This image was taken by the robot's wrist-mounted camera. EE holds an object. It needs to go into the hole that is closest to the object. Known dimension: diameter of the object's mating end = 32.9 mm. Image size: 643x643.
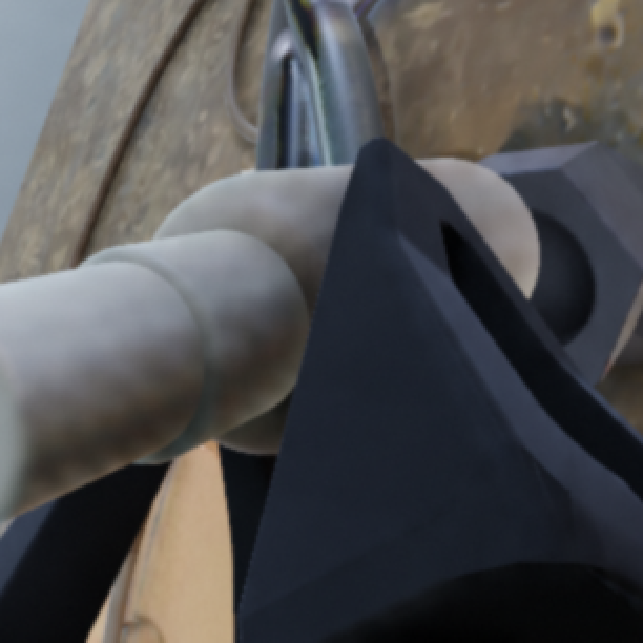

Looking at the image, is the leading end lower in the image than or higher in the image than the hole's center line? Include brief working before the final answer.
Leading end at (451, 249), hole at (516, 281)
Gap along the axis ≈ 38.8 mm
Pushed straight in, it lands at (517, 203)
Its miss has a component of 77.4 px toward the top of the picture
Scale that way ≈ 4.47 px/mm
Offset = 77.4 / 4.47 = 17.3 mm
Final answer: Higher
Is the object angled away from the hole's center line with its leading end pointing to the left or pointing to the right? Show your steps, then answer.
Leading end at (451, 249)
50 mm back along its center line: (331, 288)
If it were straight, that would be at (314, 342)
The difference has a component of 14.4 px to the right
At about 6.63 px/mm, that's 14.4 / 6.63 = 2.2 mm
Its back end leans asin(2.2 / 50) = 3° that way, so its leading end points to the left
Final answer: Left
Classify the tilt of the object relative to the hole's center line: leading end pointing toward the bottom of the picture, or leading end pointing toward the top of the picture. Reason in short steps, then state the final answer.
Leading end at (451, 249)
50 mm back along its center line: (331, 288)
If it were straight, that would be at (314, 342)
The difference has a component of 55.0 px toward the top of the picture
At about 7.06 px/mm, that's 55.0 / 7.06 = 7.8 mm
Its back end leans asin(7.8 / 50) = 9° that way, so its leading end points toward the bottom of the picture
Final answer: Down
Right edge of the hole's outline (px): (595, 294)
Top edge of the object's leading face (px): (458, 159)
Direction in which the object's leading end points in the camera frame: [0.45, 0.00, 0.89]
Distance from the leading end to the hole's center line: 17.3 mm
